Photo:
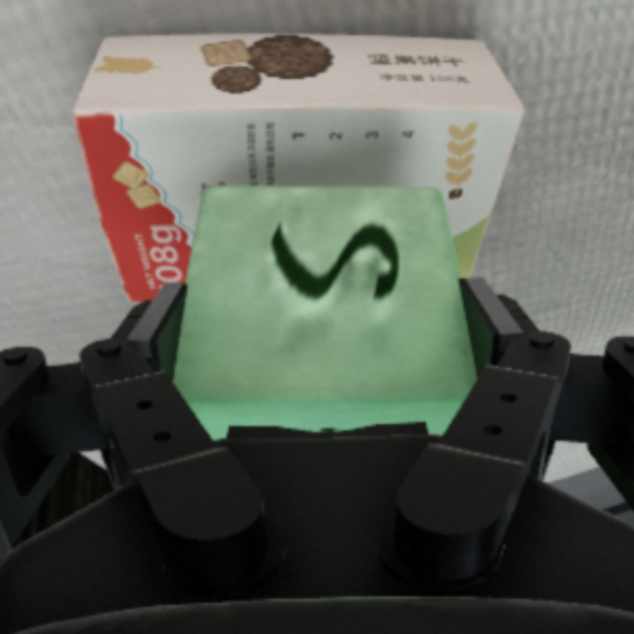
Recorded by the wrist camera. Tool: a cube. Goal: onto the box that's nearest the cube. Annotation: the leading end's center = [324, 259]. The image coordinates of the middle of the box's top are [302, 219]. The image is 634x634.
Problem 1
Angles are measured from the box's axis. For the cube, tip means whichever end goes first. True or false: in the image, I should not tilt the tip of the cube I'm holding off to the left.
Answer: False
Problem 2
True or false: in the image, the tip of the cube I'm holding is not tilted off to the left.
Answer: True
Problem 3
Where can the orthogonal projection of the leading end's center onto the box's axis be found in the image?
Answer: [307, 270]
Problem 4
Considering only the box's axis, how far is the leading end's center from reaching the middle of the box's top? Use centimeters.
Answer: 2.36 cm
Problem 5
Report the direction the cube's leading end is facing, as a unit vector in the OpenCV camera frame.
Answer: [-0.04, -0.68, 0.74]
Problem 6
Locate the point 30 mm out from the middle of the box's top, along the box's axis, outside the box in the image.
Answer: [308, 285]
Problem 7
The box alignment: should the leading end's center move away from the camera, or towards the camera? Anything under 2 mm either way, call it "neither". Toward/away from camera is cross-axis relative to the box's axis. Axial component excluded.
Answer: away
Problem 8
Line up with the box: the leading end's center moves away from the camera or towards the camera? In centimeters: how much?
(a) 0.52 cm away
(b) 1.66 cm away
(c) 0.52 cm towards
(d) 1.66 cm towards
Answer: a
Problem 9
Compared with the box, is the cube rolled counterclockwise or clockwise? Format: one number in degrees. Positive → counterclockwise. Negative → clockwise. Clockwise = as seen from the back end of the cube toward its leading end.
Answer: 2
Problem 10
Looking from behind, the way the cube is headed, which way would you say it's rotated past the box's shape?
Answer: Counterclockwise.
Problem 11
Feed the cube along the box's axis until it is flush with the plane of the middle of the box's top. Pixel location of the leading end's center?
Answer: [317, 208]
